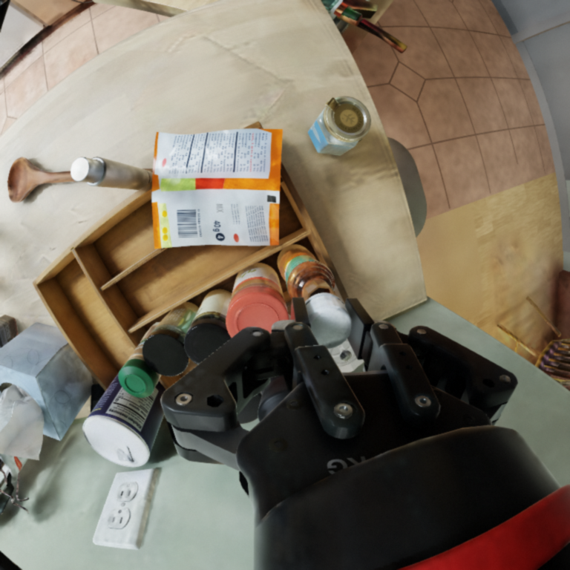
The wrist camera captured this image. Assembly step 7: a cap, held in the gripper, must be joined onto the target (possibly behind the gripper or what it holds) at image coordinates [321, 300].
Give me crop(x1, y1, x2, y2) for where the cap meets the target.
crop(250, 280, 350, 380)
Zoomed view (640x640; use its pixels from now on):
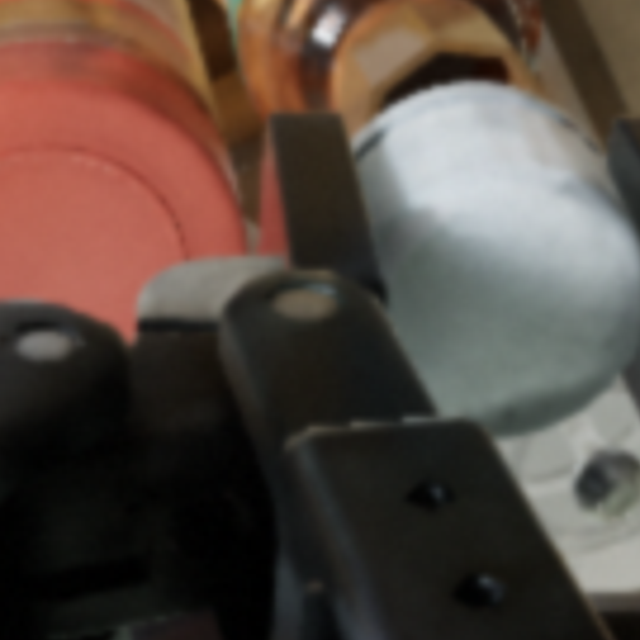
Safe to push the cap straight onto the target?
No. Swing the cap's rear end 4° right, pivoting on its leading end. Move the cap 0.0076 m right and 0.0033 m down in the image. Then slide it straight on.
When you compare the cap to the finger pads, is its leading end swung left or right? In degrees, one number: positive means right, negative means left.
0
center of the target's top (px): (458, 133)
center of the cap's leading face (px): (466, 223)
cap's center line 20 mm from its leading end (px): (503, 310)
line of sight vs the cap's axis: 25°
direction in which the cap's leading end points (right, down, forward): [-0.04, -0.28, 0.96]
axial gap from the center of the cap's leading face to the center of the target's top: 0.0354 m
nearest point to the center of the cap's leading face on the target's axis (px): (538, 250)
